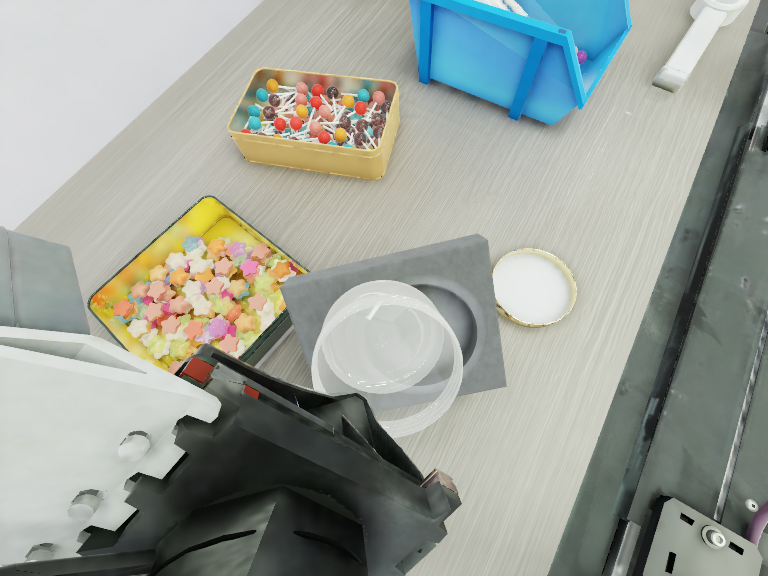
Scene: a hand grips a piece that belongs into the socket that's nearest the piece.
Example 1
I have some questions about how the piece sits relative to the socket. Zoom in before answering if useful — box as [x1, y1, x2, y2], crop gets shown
[180, 100, 530, 450]
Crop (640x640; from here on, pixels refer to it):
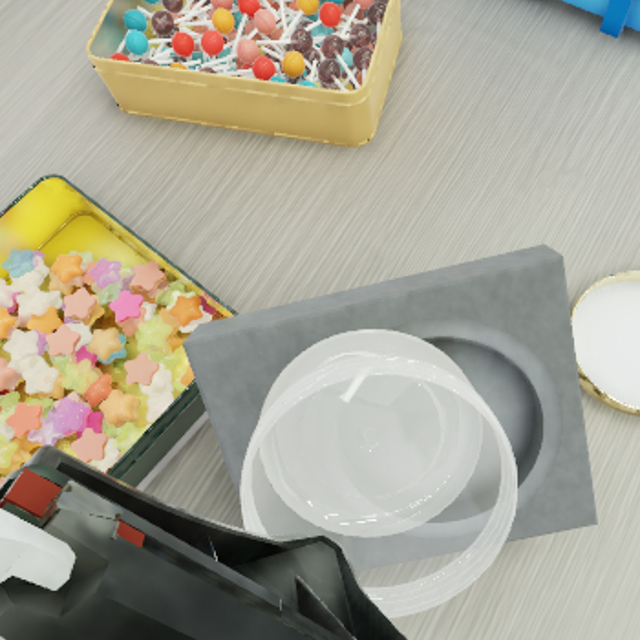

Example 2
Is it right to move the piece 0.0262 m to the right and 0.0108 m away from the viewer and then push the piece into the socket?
No. Tilt the piece's back end 3.9 degrees to the left and 3.5 degrees away from the viewer, pivoting on its leading end. Then make that move, and guide it straight in.
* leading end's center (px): x=370, y=430
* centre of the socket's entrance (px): x=439, y=435
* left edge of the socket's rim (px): x=335, y=447
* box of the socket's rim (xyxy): [334, 336, 543, 522]
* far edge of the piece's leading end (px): x=382, y=518
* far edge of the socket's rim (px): x=447, y=522
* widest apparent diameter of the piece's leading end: 202 px
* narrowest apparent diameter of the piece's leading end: 185 px
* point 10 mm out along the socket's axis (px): x=442, y=448
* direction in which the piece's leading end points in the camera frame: [-0.07, -0.27, 0.96]
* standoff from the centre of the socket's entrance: 0.0097 m
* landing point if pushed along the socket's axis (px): x=370, y=418
